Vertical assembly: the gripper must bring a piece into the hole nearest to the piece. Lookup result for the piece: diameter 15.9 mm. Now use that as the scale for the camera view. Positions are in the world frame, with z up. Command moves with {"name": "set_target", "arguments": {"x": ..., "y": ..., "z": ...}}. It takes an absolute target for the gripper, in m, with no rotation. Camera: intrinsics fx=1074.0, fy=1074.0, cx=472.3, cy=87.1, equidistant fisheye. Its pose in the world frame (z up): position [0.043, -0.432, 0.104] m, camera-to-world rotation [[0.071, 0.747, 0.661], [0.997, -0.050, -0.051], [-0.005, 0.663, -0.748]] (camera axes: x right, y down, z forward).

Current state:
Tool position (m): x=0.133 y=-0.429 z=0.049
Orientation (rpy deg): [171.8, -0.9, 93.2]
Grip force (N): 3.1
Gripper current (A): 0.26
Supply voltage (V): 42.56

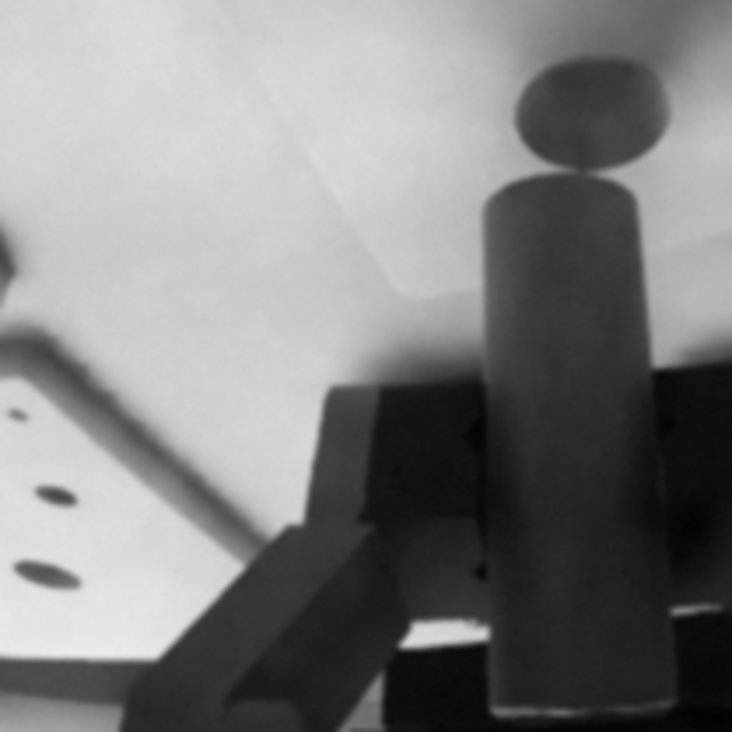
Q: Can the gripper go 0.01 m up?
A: {"name": "set_target", "arguments": {"x": 0.133, "y": -0.429, "z": 0.059}}
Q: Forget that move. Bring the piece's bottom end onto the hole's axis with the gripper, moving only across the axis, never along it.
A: {"name": "set_target", "arguments": {"x": 0.131, "y": -0.425, "z": 0.049}}
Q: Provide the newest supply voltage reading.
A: 42.56 V
